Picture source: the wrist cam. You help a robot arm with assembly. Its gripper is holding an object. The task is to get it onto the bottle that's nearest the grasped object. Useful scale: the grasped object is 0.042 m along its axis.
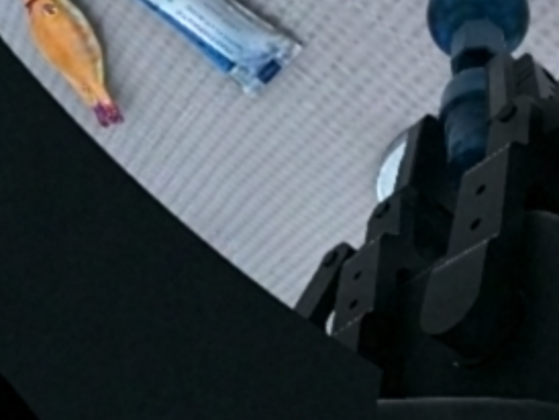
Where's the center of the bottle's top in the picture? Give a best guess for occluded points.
(478, 69)

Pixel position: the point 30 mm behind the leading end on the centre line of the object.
(479, 152)

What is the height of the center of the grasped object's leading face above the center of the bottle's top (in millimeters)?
15.2 mm

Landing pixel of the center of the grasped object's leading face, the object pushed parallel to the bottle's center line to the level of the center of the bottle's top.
(481, 73)

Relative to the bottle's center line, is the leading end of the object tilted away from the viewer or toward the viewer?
Away

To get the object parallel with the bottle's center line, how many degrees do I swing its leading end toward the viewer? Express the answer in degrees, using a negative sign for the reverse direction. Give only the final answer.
10

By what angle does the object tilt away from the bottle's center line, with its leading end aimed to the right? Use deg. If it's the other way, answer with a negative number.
1

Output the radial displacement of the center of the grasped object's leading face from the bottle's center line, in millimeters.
1.8 mm
